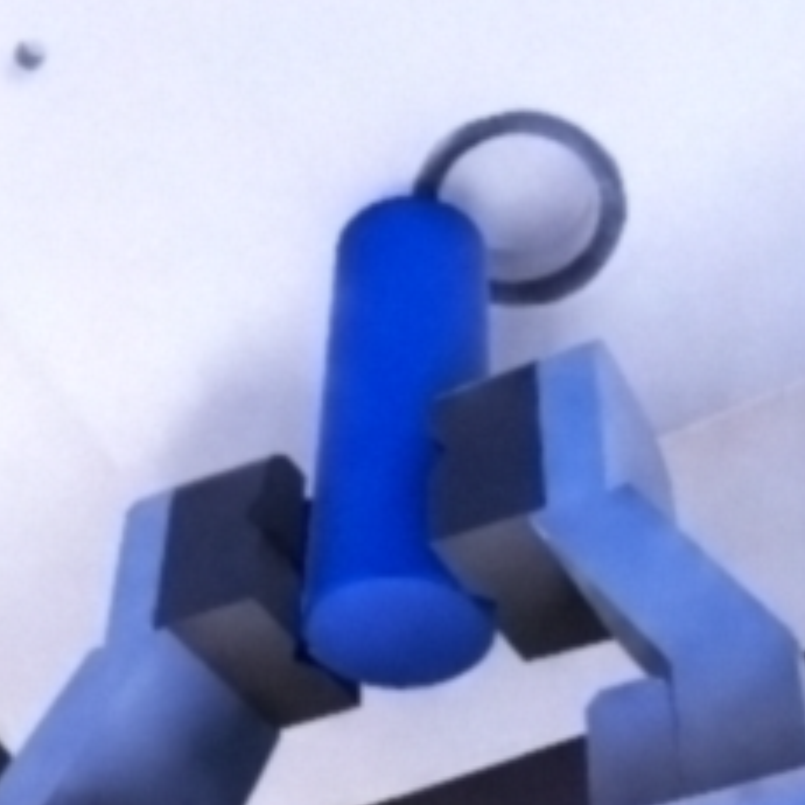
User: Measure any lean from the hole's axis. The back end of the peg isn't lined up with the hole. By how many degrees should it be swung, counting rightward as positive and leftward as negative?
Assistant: +1.6°

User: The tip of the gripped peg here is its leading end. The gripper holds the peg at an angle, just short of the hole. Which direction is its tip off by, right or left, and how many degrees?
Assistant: Right, 1.6 degrees

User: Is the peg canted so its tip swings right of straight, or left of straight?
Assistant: Right

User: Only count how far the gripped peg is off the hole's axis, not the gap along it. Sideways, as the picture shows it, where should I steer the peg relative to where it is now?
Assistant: Further right

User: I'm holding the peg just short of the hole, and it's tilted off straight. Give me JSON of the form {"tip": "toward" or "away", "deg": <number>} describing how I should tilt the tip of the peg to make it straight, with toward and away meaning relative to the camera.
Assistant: {"tip": "away", "deg": 11.0}

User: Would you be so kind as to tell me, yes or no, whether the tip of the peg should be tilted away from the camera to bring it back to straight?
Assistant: Yes

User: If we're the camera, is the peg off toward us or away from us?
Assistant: away from us
